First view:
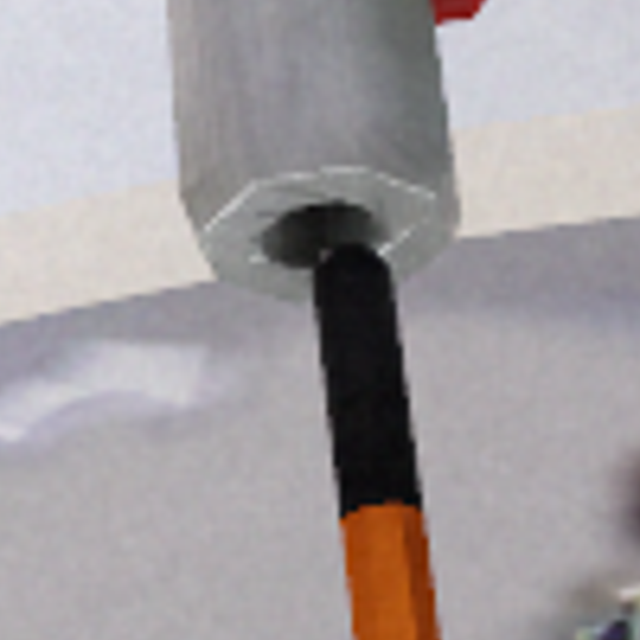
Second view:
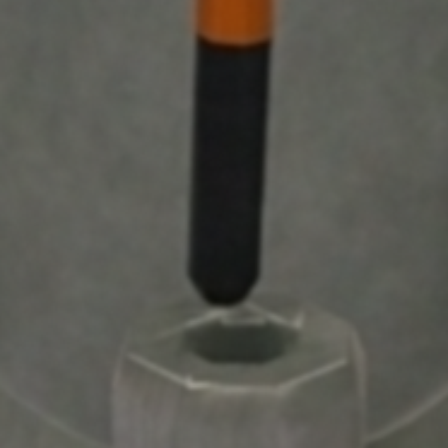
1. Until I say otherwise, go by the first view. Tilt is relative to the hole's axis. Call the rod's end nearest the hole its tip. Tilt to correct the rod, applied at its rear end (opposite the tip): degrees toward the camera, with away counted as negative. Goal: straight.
2°
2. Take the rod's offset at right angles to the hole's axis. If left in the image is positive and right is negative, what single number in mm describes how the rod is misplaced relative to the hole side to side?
-1.8 mm
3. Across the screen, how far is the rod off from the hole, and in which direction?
1.8 mm to the right
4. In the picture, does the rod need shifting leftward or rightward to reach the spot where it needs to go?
It needs shifting leftward.
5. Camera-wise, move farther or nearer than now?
Farther
